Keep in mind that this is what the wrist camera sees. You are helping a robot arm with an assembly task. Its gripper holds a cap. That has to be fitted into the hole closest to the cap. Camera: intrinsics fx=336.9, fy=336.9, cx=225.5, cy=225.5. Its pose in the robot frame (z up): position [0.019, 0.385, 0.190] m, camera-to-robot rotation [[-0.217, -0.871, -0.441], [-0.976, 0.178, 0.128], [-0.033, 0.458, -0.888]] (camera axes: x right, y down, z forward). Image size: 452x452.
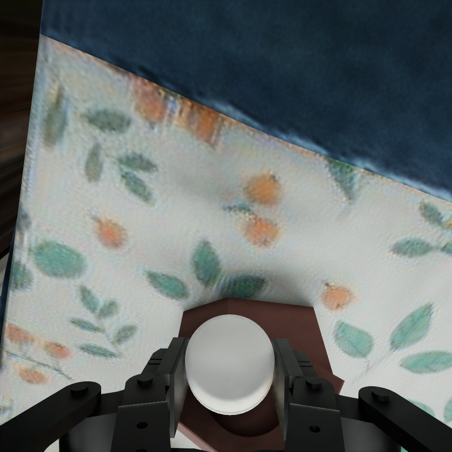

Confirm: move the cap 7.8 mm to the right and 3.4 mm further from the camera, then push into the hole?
Not yet. Swing the cap's tail end 9° further from the camera, pivoting on its leading end. Then make that move, and push it straight in.
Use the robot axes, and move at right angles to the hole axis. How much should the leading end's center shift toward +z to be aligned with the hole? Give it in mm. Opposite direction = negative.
-3.5
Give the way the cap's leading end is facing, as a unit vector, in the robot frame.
[-0.90, 0.19, -0.39]
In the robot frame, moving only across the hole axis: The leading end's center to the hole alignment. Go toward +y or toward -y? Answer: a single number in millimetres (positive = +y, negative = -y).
-7.7
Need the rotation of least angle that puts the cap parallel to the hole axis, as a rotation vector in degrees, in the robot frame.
[1, 9, 2]
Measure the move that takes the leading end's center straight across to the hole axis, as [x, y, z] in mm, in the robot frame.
[-0.5, -7.7, -3.5]
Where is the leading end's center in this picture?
(230, 366)
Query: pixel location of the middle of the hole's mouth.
(247, 388)
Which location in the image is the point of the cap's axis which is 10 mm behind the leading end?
(229, 358)
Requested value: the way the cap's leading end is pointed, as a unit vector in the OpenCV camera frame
[0.02, 0.64, 0.77]
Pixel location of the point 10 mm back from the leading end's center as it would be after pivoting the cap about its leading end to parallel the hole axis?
(229, 355)
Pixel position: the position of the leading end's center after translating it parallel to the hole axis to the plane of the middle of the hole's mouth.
(232, 395)
